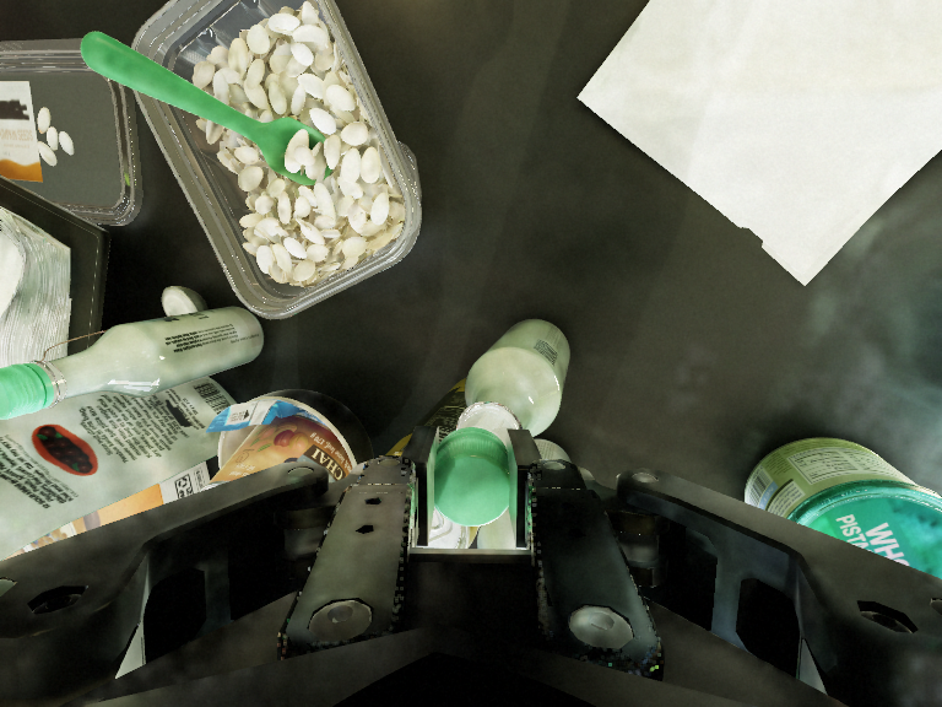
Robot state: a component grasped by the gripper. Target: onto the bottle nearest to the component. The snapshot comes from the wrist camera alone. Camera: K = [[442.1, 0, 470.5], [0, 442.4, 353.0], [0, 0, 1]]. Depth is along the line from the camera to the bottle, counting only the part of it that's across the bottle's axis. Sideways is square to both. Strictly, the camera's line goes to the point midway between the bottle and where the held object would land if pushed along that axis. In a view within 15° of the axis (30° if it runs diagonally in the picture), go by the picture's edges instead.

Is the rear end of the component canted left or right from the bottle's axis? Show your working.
Leading end at (471, 461)
10 mm back along its center line: (471, 477)
If it were straight, that would be at (463, 475)
The difference has a component of 7.5 px right
At about 3.23 px/mm, that's 7.5 / 3.23 = 2.3 mm
Its rear end leans asin(2.3 / 10) = 13° that way, so its leading end points left
So: right
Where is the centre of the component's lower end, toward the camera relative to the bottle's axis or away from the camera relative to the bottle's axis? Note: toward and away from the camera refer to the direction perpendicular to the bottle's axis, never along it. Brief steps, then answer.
Leading end at (471, 461), bottle at (478, 453)
Gap along the axis ≈ 9.7 mm
Pushed straight on, it lands at (479, 448)
Its miss has a component of 3.7 px toward the camera
Scale that way ≈ 2.5 px/mm
Offset = 3.7 / 2.5 = 1.5 mm
So: toward
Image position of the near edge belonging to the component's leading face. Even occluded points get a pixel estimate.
(488, 430)
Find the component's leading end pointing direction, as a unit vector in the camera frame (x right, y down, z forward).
[0.01, -0.26, 0.97]
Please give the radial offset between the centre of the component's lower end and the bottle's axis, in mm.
1.7 mm
